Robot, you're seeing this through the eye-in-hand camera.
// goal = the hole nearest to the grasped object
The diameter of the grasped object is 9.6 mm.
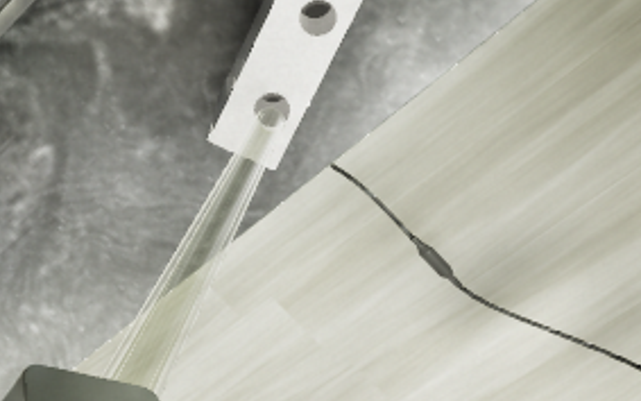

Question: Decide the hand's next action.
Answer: Tilt the grasped object's rear end 7° right and 4° farther from the camera, pivoting on its leading end. Shift the grasped object 1.9 mm closer to the camera. Then guide it straight in.
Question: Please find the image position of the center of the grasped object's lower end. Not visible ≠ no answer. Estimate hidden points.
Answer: x=270, y=120
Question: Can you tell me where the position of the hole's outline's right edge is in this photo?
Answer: x=290, y=110
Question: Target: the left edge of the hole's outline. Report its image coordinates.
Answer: x=253, y=109
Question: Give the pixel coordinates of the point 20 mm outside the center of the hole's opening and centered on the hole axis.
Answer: x=271, y=130
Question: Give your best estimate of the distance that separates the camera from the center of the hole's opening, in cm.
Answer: 27.9 cm
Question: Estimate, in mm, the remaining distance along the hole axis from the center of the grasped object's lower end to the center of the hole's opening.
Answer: 5.6 mm
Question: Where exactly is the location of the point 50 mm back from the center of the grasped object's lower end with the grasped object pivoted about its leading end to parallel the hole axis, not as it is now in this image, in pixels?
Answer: x=268, y=182
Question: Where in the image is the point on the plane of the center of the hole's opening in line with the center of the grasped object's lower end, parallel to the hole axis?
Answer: x=271, y=115
